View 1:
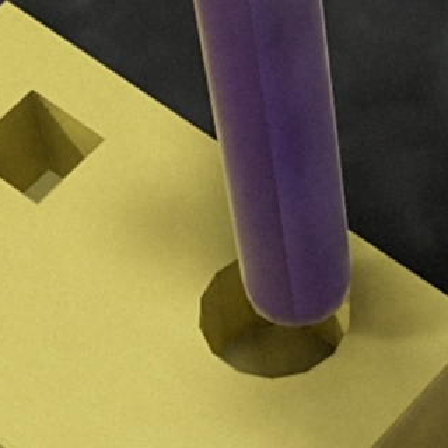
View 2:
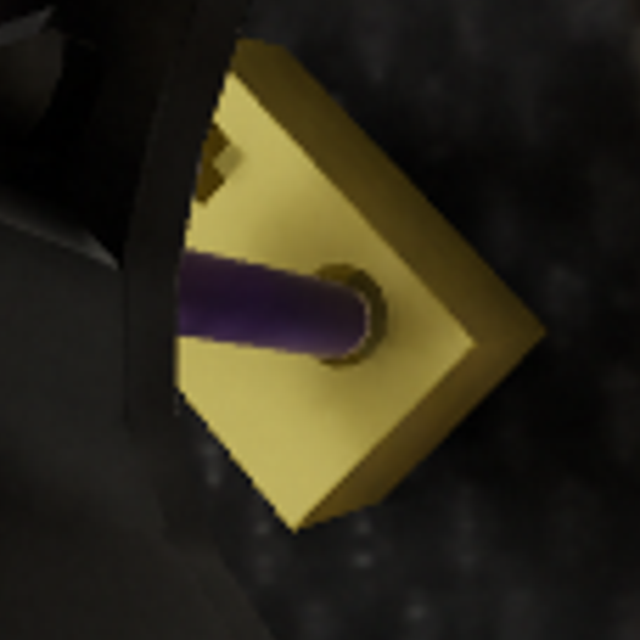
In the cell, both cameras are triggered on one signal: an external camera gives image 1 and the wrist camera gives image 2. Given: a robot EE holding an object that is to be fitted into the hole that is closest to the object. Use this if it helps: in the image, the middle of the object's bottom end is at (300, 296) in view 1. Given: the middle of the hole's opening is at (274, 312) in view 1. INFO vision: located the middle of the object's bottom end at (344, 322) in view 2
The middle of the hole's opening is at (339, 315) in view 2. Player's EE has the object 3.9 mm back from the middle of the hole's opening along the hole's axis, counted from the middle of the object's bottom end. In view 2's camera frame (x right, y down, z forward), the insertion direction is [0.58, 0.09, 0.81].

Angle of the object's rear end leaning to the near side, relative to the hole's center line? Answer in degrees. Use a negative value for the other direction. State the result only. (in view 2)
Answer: -2
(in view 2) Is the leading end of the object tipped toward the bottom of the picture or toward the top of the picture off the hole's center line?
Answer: Down
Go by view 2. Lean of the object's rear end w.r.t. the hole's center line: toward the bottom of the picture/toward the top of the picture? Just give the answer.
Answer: Up
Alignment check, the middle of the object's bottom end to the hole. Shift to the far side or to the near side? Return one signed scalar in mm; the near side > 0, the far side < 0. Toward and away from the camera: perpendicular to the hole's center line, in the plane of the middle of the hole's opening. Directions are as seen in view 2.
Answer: -2.7
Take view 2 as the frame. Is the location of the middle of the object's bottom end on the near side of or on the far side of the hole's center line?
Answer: Near side
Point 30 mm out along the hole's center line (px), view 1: (263, 146)
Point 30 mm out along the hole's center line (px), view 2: (240, 324)
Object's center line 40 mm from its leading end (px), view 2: (193, 295)
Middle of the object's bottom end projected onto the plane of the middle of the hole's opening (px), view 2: (356, 320)
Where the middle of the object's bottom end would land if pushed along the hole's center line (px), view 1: (300, 316)
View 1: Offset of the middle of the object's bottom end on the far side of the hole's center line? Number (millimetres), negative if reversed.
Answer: -0.6
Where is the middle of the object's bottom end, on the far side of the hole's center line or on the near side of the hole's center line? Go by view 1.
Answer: Near side
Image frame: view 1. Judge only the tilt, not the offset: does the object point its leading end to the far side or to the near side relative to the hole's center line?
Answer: Near side
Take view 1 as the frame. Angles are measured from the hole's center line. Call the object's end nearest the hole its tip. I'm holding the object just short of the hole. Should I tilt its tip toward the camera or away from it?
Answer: Away from the camera.
